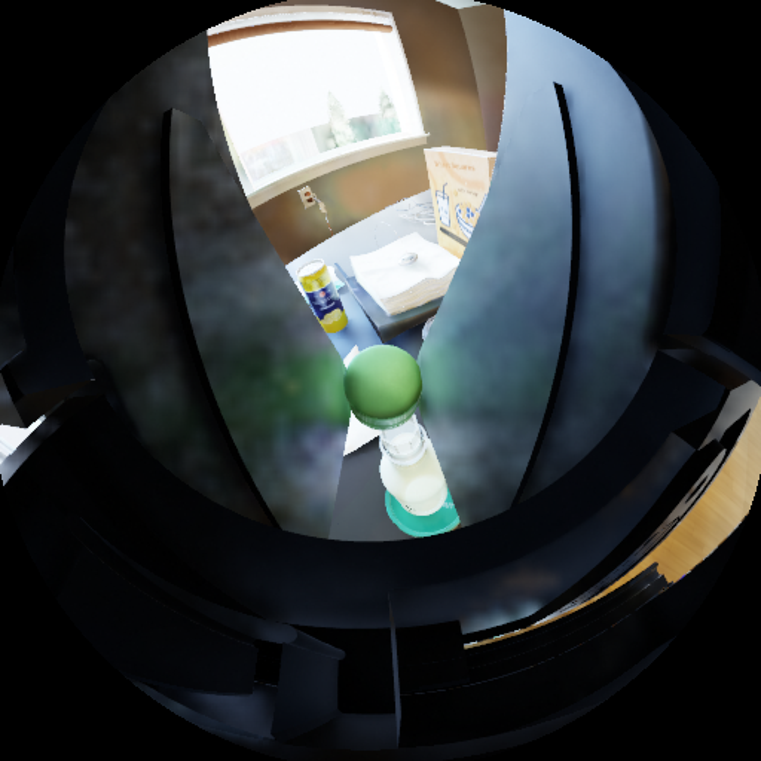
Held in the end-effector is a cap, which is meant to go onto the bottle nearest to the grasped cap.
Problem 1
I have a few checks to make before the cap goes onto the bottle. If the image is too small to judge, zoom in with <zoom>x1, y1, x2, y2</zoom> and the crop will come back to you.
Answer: <zoom>290, 280, 480, 470</zoom>
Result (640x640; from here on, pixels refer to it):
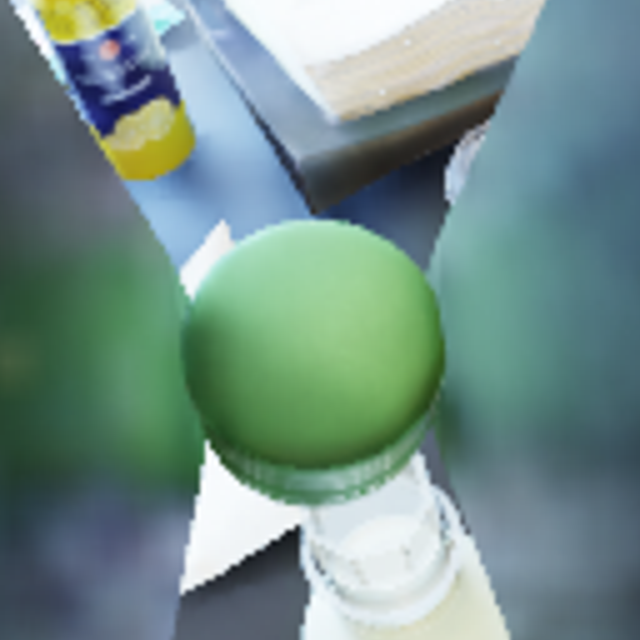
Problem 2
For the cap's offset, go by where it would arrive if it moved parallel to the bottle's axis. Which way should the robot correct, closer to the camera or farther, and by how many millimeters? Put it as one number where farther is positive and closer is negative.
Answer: +5.6 mm
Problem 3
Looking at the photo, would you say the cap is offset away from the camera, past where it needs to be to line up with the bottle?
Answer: No
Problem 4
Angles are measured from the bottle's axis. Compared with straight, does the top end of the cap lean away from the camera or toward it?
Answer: toward
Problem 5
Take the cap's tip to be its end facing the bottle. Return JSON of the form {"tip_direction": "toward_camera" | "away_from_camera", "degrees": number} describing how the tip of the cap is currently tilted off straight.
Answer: {"tip_direction": "away_from_camera", "degrees": 18.5}
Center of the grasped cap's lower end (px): [314, 391]
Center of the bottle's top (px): [363, 495]
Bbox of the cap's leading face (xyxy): [197, 284, 432, 508]
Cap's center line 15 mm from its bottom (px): [313, 342]
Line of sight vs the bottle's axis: 28.0°
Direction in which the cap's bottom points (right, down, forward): [0.02, 0.36, 0.93]
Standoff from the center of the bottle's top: 36.6 mm
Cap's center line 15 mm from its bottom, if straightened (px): [281, 307]
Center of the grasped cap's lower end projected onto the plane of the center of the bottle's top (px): [369, 530]
